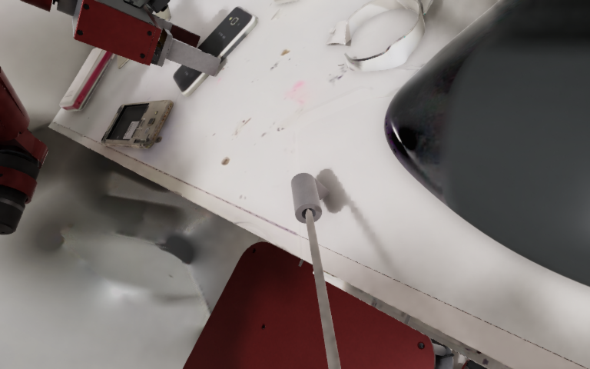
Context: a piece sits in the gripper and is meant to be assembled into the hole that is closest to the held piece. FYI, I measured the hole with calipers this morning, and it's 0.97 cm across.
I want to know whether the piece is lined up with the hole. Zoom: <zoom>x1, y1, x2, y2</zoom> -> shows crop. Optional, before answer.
<zoom>260, 160, 360, 260</zoom>
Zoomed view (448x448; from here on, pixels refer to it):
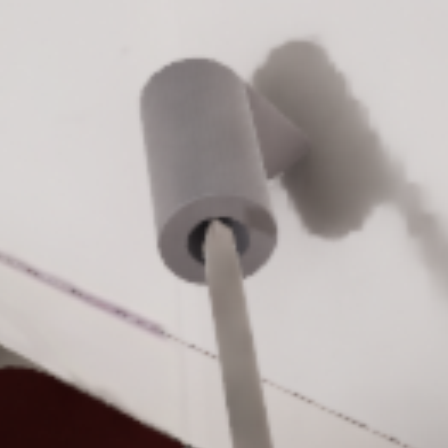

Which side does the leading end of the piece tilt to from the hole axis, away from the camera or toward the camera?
Away

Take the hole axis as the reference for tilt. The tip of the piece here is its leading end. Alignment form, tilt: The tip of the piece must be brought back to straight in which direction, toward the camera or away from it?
The tip must be brought back 2° toward the camera.

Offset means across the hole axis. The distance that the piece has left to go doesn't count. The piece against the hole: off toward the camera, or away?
toward the camera

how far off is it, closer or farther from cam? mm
closer, 9.2 mm

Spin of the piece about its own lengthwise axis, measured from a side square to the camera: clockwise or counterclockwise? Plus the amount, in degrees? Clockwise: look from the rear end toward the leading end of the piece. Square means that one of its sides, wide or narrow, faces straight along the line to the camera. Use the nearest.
Hard to tell from this view: probably between 43° clockwise and 10° clockwise. I'd look again from closer, or from another side.

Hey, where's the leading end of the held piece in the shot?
(214, 220)

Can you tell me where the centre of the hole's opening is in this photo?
(218, 241)

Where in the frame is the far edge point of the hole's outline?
(222, 264)

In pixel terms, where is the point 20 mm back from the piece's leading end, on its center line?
(230, 314)

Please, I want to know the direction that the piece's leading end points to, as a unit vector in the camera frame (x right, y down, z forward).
[-0.07, -0.56, 0.83]

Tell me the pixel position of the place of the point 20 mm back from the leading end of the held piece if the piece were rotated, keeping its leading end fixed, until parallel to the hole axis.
(232, 318)

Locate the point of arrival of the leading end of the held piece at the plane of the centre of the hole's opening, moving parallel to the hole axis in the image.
(210, 195)

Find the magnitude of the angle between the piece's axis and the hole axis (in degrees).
2
